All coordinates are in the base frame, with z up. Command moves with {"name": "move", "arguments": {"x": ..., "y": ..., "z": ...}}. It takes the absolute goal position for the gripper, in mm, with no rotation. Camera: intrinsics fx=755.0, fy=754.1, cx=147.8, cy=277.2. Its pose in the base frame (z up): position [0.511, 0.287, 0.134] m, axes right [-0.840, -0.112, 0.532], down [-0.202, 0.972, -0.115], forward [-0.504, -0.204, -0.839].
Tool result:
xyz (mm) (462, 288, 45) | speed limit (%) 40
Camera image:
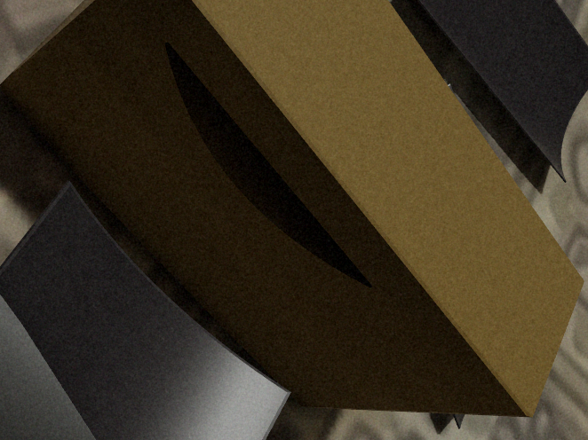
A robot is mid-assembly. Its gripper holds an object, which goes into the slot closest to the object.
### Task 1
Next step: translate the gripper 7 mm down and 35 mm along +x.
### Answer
{"name": "move", "arguments": {"x": 497, "y": 288, "z": 38}}

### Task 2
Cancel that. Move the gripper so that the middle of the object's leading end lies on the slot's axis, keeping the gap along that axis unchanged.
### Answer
{"name": "move", "arguments": {"x": 463, "y": 288, "z": 47}}
